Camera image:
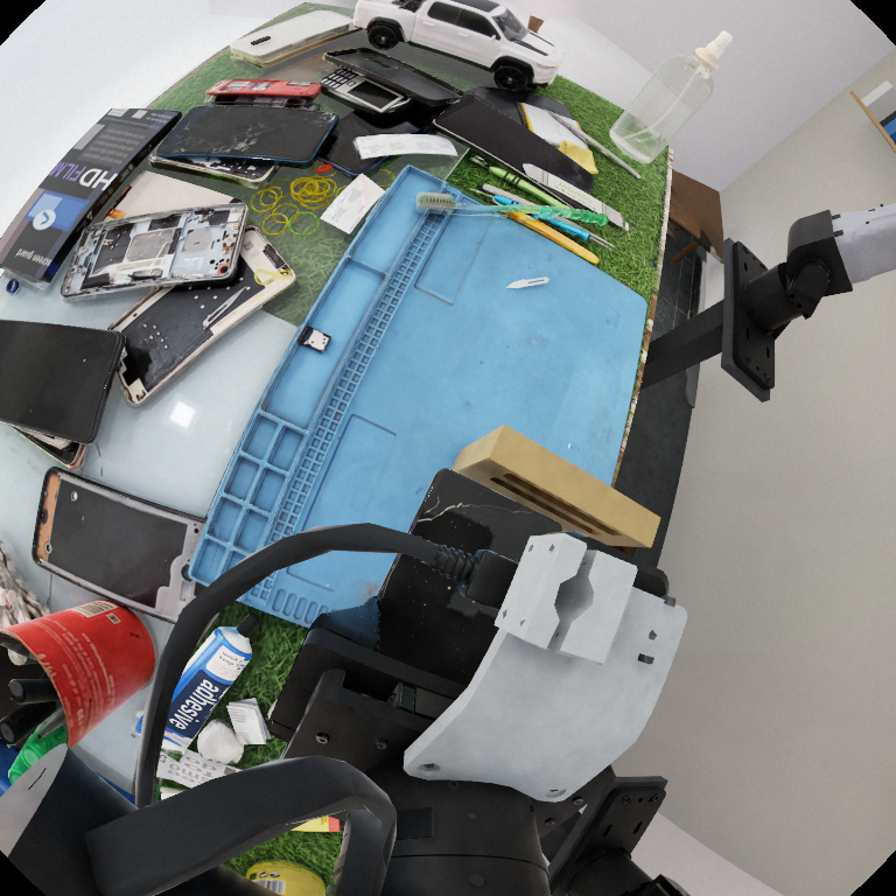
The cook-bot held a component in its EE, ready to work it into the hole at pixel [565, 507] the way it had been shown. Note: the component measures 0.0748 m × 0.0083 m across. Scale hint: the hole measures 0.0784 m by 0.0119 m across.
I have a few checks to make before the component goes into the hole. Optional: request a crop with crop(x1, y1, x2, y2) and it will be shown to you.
crop(260, 390, 720, 850)
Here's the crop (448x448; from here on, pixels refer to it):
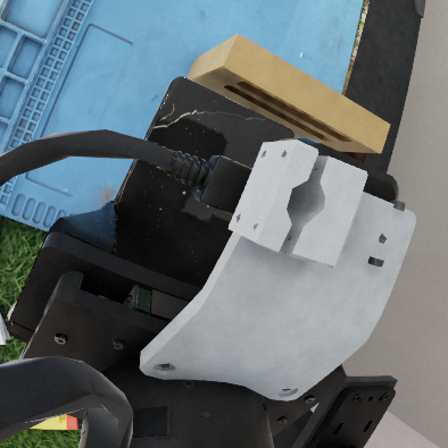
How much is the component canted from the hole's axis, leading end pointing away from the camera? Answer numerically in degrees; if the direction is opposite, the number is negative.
-4.4
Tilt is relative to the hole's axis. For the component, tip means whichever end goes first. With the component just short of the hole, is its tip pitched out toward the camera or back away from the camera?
Out toward the camera
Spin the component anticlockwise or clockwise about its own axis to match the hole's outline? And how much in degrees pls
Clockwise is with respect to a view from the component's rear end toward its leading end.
1.6 degrees clockwise
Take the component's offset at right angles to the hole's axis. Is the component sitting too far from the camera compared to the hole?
No
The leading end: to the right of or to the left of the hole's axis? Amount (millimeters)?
32.0 mm left
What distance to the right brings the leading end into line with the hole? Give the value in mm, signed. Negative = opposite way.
32.0
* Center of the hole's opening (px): [297, 114]
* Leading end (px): [238, 103]
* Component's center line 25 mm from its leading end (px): [218, 146]
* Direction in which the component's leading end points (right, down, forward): [0.43, -0.89, 0.18]
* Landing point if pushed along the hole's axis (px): [246, 86]
